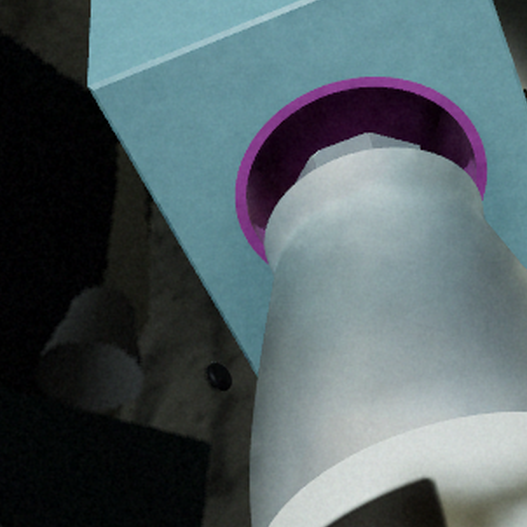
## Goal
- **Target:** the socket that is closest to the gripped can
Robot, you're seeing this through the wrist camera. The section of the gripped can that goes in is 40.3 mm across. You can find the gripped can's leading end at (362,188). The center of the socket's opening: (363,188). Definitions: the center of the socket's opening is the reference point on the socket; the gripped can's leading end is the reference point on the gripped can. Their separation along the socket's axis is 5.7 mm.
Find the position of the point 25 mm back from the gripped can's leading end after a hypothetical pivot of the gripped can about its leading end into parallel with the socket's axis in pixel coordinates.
(389,278)

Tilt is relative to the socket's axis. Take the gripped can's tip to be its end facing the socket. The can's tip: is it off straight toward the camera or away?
Toward, by 9°.

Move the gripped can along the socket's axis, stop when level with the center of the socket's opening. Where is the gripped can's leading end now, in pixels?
(357,170)

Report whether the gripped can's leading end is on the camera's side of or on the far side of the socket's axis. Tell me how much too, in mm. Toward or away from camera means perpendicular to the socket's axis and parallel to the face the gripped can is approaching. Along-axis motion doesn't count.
4.2 mm to the camera's side

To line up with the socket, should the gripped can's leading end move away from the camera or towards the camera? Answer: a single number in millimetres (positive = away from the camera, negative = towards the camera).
4.2
